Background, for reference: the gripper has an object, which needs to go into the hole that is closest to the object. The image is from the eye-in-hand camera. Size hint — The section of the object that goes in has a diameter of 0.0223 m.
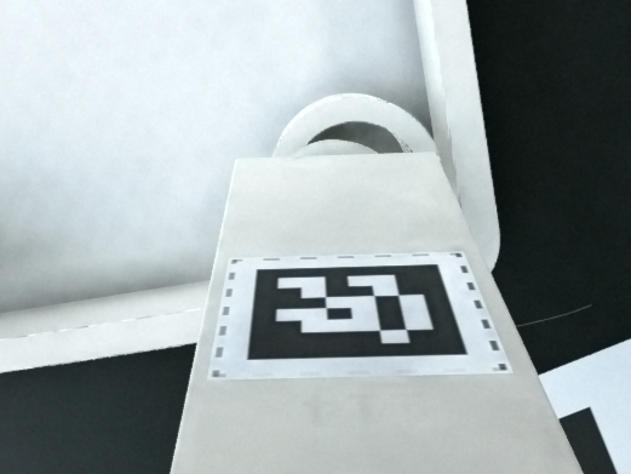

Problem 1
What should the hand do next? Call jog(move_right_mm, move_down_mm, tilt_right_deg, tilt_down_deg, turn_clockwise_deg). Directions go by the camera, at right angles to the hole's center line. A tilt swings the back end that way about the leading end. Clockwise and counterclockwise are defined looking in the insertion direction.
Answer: jog(4.4, -0.1, -1, -12, 0)
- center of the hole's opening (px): (355, 187)
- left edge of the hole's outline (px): (289, 187)
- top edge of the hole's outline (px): (355, 121)
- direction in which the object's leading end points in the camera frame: [0.03, -0.32, 0.95]
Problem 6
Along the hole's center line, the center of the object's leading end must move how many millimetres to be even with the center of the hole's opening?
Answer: Unclear from nearly end-on: roughly 0 to 11 mm. A side view would help.
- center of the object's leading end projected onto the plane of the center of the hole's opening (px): (331, 188)
